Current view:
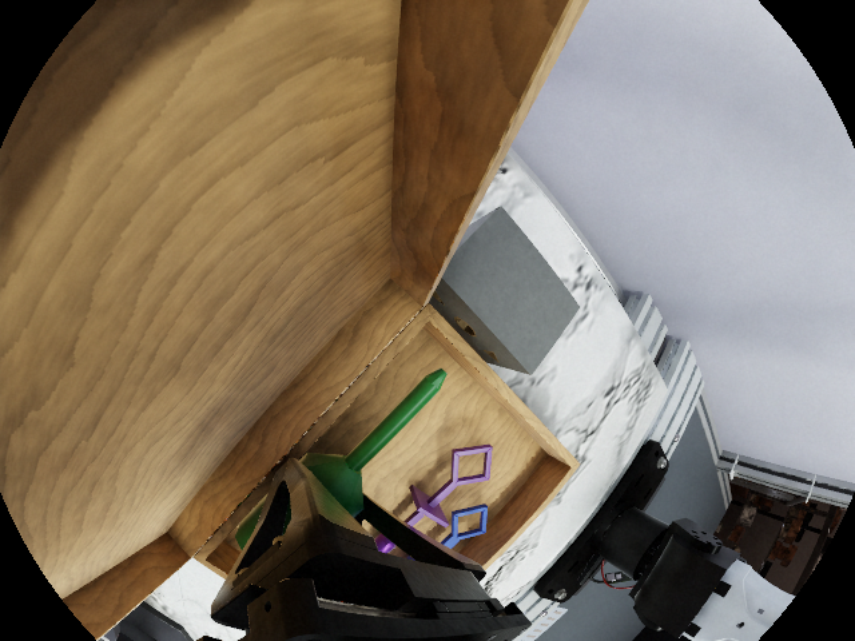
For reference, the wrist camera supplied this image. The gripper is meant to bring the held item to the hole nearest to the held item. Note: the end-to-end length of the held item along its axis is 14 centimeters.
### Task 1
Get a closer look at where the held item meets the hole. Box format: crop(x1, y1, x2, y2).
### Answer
crop(390, 260, 560, 430)
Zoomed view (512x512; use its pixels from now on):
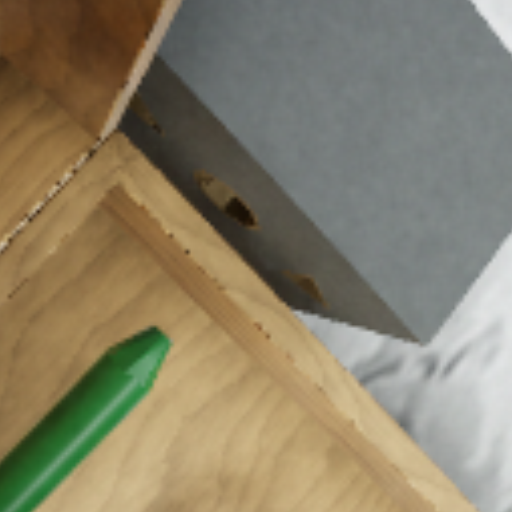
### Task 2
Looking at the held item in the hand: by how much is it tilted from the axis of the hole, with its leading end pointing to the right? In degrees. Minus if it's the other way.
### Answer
2
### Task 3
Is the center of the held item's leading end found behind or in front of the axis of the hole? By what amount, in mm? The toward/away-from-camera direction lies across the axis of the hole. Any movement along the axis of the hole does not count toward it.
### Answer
Unclear from this view: probably between 10.0 mm in front and 0.0 mm. A closer look or another angle would help.
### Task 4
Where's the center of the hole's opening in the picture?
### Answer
(226, 200)
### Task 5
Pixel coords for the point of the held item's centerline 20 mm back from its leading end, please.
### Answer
(71, 429)
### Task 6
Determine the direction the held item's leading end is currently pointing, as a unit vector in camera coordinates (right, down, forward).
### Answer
[0.69, -0.72, 0.11]
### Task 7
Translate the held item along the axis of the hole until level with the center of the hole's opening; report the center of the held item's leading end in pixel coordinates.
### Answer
(259, 222)
